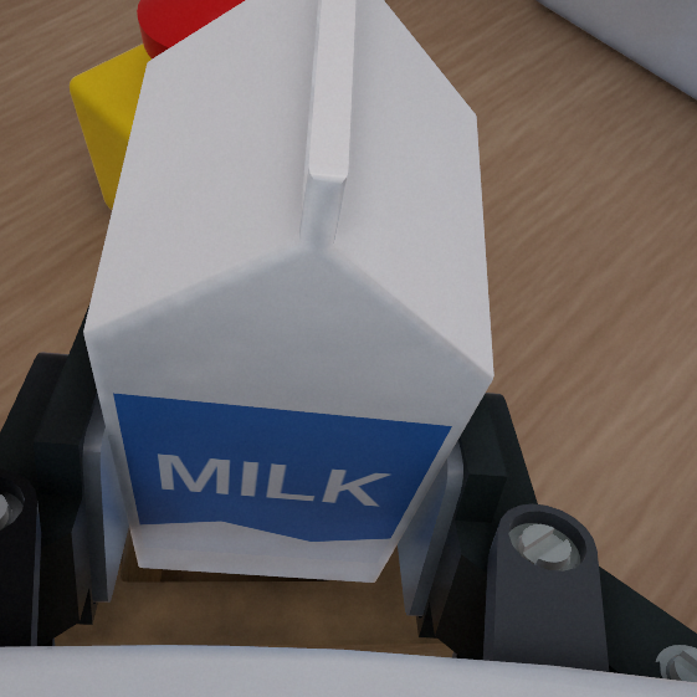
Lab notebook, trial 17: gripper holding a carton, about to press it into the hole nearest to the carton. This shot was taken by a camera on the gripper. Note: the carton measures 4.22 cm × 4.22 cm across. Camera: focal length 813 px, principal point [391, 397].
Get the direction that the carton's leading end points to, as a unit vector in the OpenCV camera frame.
[-0.19, 0.49, 0.85]

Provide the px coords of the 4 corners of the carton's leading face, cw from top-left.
[171, 364], [379, 385], [376, 584], [137, 569]

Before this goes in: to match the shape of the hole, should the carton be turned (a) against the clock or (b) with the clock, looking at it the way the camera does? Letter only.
a

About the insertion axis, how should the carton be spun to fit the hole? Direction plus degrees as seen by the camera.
CCW 2°

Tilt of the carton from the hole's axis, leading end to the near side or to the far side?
far side

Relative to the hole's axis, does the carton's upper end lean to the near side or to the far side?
near side

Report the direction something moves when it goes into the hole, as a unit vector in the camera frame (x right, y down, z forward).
[-0.07, 0.52, 0.85]

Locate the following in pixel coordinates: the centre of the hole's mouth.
[235, 485]

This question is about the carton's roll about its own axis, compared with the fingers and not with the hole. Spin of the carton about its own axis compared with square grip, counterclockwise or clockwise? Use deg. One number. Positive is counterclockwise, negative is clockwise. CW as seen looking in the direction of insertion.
-1

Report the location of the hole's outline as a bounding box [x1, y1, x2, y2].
[119, 399, 335, 582]

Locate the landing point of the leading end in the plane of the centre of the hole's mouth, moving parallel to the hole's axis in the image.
[275, 518]

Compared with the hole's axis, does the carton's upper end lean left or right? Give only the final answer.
right

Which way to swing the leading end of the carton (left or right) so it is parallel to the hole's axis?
right

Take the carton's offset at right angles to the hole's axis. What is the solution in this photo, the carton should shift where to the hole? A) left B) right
A

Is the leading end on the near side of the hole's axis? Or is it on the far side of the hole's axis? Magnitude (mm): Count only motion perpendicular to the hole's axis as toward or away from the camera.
9.6 mm to the near side

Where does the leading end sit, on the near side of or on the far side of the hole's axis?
near side

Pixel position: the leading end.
[269, 469]

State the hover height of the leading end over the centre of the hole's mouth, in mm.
23.5

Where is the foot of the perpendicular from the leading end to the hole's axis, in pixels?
[223, 433]
